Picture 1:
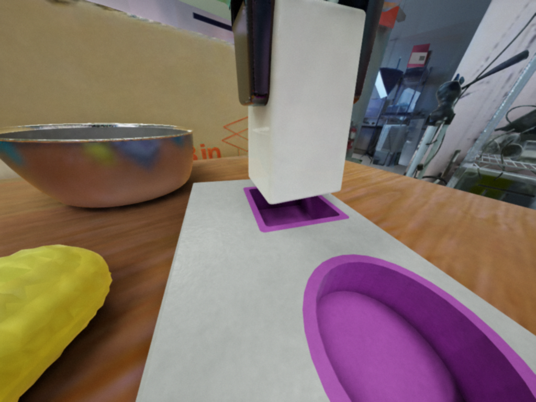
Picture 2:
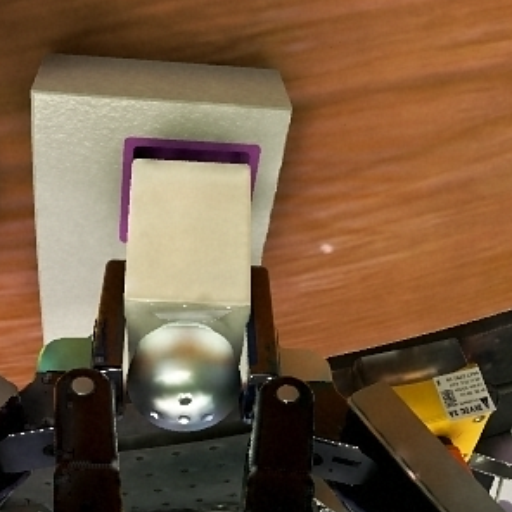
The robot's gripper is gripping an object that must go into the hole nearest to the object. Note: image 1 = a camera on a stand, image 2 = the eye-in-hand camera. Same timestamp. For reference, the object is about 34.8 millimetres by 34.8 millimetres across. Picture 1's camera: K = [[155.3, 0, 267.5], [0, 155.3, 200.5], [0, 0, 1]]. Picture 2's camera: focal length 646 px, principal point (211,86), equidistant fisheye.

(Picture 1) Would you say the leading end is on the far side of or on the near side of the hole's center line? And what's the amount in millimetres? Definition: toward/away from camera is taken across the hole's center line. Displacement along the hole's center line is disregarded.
Far side, 2 mm
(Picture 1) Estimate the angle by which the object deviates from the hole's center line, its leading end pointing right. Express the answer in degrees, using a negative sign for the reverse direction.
4
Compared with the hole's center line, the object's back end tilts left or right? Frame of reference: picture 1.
Left
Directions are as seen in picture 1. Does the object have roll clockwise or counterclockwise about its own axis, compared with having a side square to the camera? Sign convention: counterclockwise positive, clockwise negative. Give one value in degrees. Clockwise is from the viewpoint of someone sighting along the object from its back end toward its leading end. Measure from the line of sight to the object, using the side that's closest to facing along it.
28
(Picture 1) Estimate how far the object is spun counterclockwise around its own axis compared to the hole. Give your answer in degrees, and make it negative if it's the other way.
3
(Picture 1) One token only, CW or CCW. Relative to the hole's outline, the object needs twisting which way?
CW
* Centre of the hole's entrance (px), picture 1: (289,200)
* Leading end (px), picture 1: (289,183)
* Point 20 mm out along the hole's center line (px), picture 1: (294,162)
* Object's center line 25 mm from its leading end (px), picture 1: (292,129)
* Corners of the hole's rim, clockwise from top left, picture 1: (248,189), (303,184), (341,215), (266,227)
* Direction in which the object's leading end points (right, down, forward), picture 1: [0.01, 0.87, 0.49]
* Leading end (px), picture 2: (188,207)
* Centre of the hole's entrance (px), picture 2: (187,196)
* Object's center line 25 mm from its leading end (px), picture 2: (187,260)
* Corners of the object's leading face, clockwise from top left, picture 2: (132,156), (250,163), (240,253), (132,247)
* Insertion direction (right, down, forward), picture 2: [-0.07, -0.45, 0.89]
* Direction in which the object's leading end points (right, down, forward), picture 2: [-0.01, -0.43, 0.90]
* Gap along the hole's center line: 9 mm
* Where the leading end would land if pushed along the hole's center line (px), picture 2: (187,190)
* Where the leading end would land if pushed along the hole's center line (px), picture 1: (287,198)
